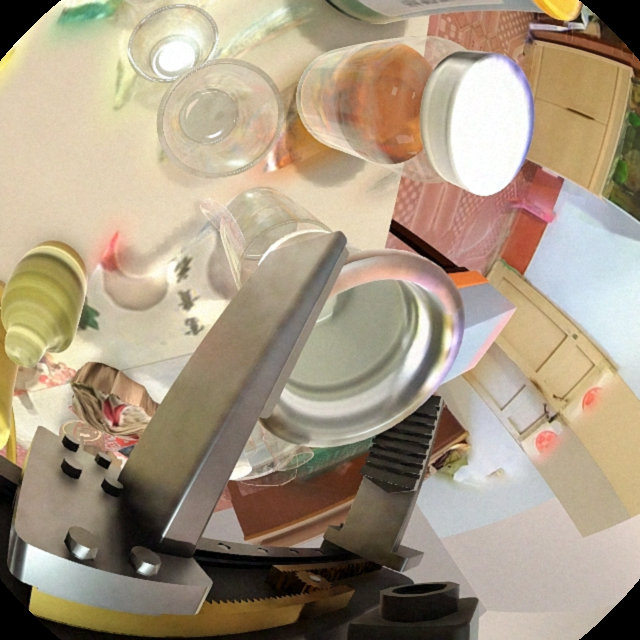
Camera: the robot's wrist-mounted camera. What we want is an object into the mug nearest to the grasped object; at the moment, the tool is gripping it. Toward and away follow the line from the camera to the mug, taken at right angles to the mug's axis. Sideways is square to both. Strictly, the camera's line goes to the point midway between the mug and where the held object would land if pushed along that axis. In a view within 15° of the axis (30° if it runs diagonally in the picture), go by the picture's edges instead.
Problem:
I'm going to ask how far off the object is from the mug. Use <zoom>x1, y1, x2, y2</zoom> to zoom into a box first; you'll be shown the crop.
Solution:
<zoom>80, 80, 470, 470</zoom>
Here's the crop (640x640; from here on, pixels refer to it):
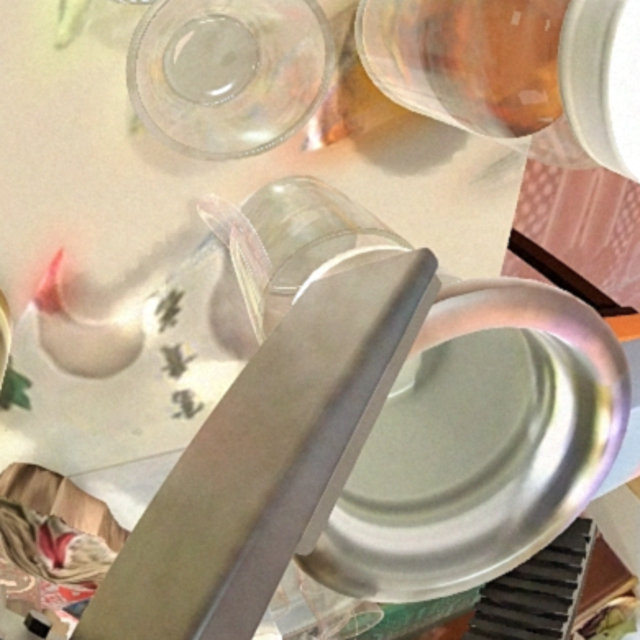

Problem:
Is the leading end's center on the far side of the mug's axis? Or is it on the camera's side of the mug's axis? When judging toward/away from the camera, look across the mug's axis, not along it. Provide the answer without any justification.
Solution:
Camera's side

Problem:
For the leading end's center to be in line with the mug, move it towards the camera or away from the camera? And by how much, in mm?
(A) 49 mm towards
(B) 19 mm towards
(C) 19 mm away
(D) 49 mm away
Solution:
C

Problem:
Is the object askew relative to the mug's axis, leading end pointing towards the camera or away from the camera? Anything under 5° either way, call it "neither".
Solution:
Away

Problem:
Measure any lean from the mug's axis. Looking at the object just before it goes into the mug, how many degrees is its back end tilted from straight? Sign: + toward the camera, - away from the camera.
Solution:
+14.3°

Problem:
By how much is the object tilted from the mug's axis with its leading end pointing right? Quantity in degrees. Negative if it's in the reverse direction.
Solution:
0.9
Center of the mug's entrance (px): (348, 315)
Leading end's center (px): (373, 329)
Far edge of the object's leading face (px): (413, 388)
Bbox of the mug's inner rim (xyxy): [262, 234, 425, 382]
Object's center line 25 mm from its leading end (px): (398, 366)
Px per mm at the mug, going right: 2.5
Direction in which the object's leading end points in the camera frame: [-0.31, -0.50, 0.81]
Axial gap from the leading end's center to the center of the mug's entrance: 36 mm
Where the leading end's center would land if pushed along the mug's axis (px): (334, 276)
